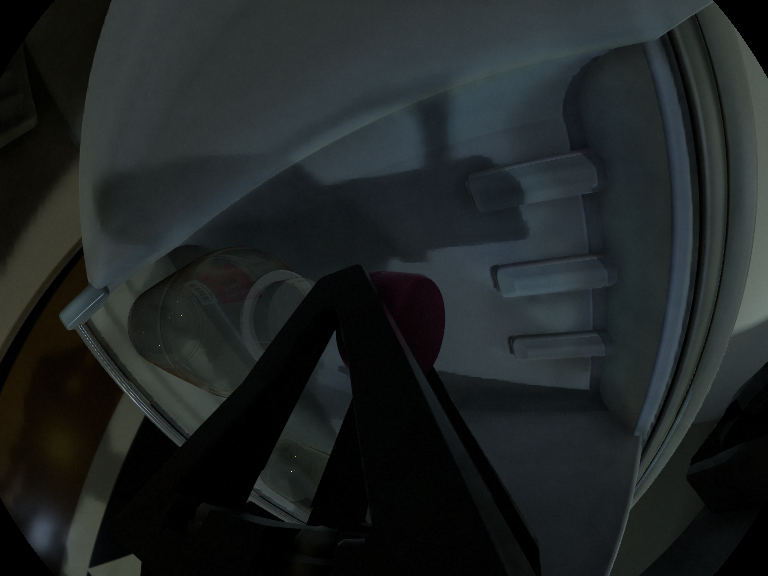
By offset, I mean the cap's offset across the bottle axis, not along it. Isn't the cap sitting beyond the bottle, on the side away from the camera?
Yes

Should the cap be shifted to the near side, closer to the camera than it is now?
Yes

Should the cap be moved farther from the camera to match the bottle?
No

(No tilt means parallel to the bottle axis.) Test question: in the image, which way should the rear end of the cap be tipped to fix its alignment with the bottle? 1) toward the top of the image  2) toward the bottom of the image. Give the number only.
1

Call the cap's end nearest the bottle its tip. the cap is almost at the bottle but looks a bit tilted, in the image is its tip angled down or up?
its tip is angled up.

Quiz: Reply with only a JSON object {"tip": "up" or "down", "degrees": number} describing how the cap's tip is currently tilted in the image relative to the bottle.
{"tip": "up", "degrees": 11}

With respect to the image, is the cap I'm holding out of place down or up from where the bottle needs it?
down

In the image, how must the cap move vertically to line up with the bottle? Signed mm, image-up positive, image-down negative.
+1.9 mm

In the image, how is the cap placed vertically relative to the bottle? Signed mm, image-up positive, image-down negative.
-1.9 mm

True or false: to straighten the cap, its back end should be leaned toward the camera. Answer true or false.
false

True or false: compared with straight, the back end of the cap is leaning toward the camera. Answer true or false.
true
